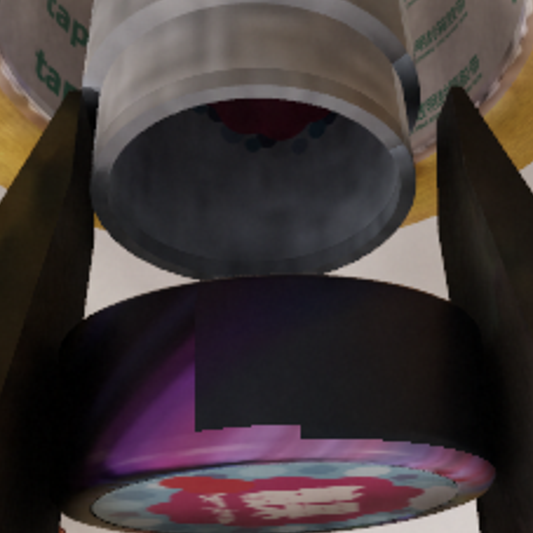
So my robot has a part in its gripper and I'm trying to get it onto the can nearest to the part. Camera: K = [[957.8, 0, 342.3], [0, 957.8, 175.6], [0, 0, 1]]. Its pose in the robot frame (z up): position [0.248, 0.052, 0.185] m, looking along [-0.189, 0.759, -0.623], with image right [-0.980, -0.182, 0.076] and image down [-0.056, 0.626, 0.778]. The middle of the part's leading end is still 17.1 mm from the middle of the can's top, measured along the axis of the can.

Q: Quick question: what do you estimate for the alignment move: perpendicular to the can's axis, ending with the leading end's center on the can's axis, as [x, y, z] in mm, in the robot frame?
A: [2.7, -8.1, 0.0]

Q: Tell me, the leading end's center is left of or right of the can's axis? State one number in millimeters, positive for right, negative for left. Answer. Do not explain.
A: +1.6

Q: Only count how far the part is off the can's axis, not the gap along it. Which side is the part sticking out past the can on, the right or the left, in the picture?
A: right

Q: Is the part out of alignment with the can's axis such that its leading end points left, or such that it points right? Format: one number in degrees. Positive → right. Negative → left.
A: +0.3

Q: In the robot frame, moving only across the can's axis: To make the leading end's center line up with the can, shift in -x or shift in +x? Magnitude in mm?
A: +x, 2.7 mm

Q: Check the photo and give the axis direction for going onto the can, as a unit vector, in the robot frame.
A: [0.00, 0.00, -1.00]

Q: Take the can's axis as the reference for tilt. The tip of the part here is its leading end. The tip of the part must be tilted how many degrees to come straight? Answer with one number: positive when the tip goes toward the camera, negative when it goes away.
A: -9.8°

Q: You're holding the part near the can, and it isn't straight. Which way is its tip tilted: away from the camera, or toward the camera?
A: toward

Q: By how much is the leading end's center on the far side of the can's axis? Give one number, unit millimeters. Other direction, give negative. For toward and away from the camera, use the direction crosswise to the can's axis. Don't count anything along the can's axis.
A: +8.4

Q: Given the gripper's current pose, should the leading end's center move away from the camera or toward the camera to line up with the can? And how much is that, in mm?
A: Toward, 8.4 mm

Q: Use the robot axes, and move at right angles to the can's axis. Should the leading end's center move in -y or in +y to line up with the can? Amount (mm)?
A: -y, 8.1 mm

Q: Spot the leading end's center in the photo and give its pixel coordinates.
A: (273,354)

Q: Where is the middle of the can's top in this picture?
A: (255,198)

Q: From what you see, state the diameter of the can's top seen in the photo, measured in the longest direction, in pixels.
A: 327 px

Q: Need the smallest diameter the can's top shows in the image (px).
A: 200 px

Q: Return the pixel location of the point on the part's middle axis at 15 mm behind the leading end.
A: (277,483)

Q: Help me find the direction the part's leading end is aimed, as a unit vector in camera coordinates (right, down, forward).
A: [-0.06, -0.87, 0.48]

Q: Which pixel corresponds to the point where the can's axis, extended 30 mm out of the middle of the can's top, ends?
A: (261,426)

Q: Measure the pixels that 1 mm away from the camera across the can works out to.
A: 4.9

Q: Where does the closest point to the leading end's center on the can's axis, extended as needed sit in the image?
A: (258,318)

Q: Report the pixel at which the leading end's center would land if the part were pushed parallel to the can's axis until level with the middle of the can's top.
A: (269,237)
